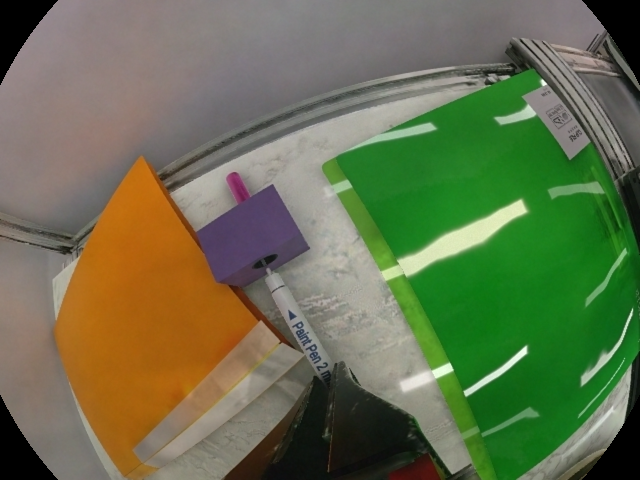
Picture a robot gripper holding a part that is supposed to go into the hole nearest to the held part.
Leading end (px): [267, 268]
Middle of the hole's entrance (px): [265, 261]
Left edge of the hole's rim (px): [253, 267]
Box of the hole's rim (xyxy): [253, 255, 276, 268]
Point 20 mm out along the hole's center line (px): [282, 294]
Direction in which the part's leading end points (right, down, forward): [-0.51, -0.79, 0.34]
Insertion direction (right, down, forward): [-0.50, -0.83, 0.25]
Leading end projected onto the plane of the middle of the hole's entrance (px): [264, 262]
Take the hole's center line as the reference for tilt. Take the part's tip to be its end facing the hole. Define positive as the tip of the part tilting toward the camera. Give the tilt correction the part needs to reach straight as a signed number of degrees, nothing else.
6
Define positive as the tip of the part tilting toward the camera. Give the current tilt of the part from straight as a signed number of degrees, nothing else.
-6
